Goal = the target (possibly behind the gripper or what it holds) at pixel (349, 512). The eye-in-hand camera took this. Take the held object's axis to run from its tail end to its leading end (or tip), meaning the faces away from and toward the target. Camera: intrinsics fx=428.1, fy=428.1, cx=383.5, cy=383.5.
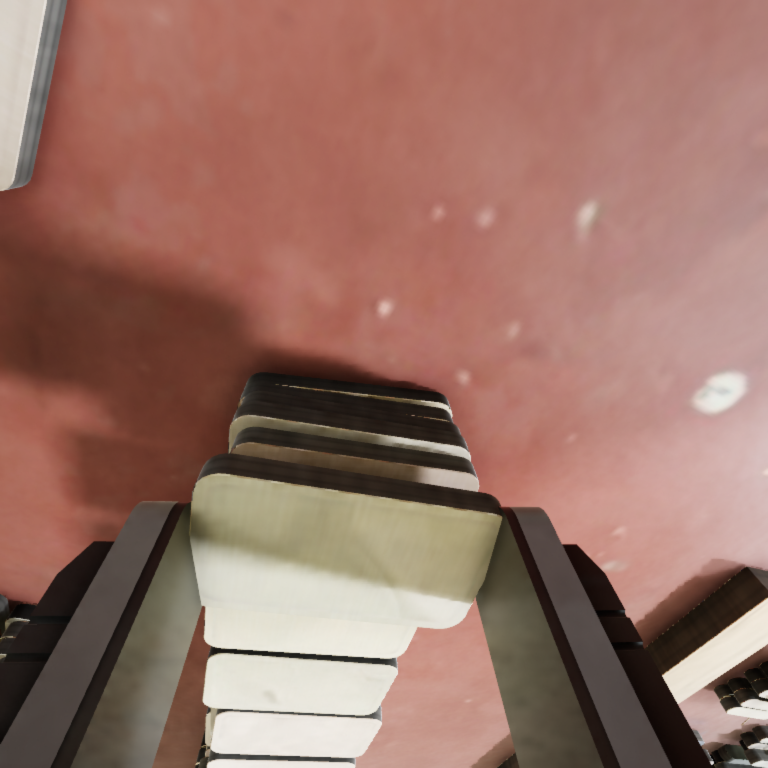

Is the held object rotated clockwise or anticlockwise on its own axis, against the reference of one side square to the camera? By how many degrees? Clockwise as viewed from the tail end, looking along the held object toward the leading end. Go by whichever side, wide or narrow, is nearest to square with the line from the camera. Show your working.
Across its leading end, its midline runs from (198, 519) to (478, 555)
Square to the camera, that would run from (199, 541) to (485, 536)
So it's rolled about 12° clockwise
=> 12 degrees clockwise
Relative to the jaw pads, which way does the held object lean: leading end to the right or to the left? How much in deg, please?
0 degrees
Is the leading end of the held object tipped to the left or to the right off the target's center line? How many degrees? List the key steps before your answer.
Leading end at (346, 538)
10 mm back along its center line: (345, 592)
If it were straight, that would be at (345, 595)
The difference has a component of 0.3 px to the right
At about 6.79 px/mm, that's 0.3 / 6.79 = 0.0 mm
Its tail end leans asin(0.0 / 10) = 0° that way
=> 0 degrees
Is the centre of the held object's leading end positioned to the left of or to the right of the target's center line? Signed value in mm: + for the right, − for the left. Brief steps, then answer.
Leading end at (346, 538), target at (349, 512)
Gap along the axis ≈ 11.7 mm
Pushed straight on, it lands at (347, 487)
Its miss has a component of 2.4 px to the left
Scale that way ≈ 5.14 px/mm
Offset = 2.4 / 5.14 = 0.5 mm
=> -0.5
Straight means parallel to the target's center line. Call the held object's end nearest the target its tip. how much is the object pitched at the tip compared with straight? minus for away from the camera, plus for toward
-4°
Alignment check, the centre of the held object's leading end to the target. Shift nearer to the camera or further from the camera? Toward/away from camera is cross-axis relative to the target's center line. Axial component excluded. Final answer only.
Further
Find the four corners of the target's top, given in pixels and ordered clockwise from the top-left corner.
(228, 438), (487, 475), (441, 568), (221, 546)
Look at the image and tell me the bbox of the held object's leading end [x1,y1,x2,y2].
[193, 448, 508, 606]
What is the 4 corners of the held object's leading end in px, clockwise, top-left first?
(204, 448), (508, 495), (452, 606), (193, 579)
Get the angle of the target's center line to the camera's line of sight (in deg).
48
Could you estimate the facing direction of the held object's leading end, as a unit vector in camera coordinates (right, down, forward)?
[-0.07, -0.47, 0.88]
